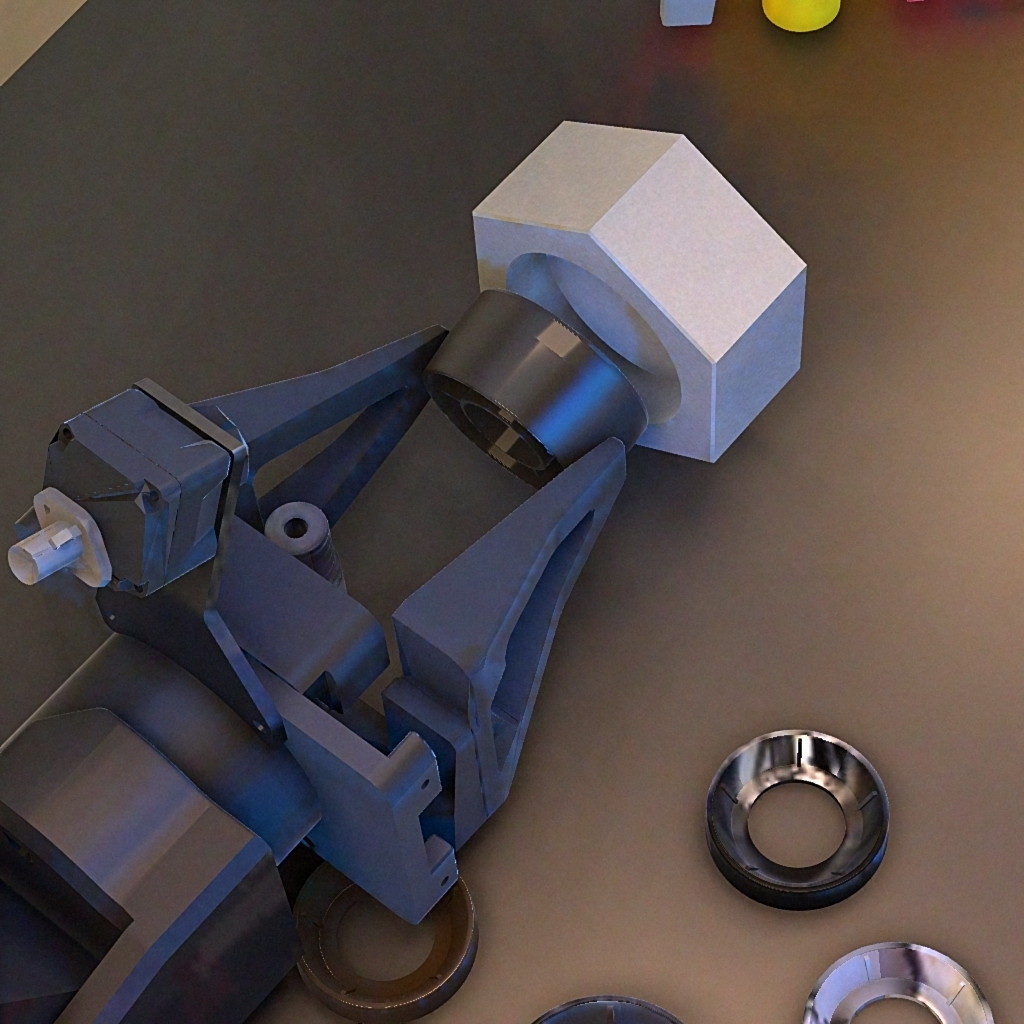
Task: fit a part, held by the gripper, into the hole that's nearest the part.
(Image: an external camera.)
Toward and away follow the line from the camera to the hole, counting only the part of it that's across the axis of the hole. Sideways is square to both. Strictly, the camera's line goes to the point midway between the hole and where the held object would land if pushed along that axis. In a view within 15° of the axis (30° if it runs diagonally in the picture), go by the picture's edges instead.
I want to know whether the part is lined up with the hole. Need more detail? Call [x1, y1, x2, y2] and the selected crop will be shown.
[380, 160, 730, 510]
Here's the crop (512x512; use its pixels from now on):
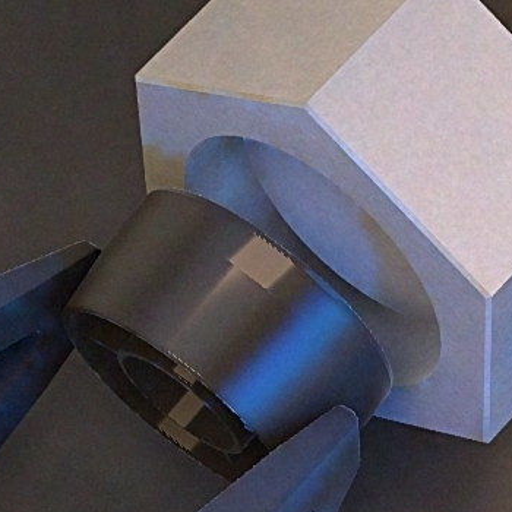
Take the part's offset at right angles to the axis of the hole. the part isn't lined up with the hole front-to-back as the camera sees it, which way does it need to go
forward, toward the camera
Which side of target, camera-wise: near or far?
Far.
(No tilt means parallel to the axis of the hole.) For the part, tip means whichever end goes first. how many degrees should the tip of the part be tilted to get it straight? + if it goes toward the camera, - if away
-10°
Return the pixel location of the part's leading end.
[271, 290]
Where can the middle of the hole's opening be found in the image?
[310, 262]
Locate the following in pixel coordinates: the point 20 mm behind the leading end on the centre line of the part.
[188, 390]
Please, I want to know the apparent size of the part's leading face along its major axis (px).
312 px
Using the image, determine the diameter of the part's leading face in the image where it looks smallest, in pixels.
84 px
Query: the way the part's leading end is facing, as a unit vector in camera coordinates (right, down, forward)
[0.62, -0.76, 0.21]
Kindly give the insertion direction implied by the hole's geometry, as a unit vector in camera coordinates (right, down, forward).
[0.63, -0.67, 0.38]
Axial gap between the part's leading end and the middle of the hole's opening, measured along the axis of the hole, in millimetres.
5 mm
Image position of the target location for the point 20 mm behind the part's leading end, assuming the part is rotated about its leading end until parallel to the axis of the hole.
[186, 378]
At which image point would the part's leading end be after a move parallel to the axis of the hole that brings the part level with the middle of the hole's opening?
[292, 267]
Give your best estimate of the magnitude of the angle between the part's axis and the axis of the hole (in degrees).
11°
